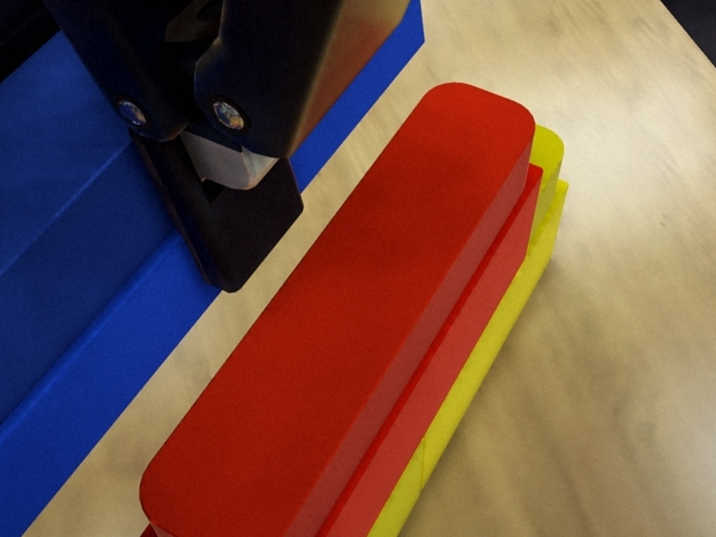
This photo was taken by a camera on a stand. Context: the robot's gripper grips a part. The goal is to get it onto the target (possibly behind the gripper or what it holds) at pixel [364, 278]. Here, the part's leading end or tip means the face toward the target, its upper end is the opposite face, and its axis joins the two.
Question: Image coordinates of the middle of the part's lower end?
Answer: (184, 226)

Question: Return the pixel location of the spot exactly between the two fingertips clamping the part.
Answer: (175, 204)

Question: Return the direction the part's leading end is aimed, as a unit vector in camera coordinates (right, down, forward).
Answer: [0.13, 0.60, 0.79]

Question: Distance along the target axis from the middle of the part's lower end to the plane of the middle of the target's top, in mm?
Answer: 18.1 mm

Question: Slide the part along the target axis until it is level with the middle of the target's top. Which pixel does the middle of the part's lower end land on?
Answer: (200, 281)

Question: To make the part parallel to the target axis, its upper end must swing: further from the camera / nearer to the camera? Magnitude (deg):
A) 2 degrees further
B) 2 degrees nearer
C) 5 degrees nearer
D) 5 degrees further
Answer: B

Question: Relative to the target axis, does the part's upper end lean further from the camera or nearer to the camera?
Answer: Further

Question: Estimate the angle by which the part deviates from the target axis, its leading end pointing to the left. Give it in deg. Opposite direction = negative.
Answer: -7

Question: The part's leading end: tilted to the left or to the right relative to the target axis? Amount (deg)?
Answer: Right, 7 degrees

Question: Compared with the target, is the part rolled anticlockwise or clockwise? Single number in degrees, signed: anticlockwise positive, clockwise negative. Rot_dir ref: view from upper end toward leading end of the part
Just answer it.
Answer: -3

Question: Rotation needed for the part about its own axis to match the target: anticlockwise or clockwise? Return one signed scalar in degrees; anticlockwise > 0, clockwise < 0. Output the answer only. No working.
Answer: 3
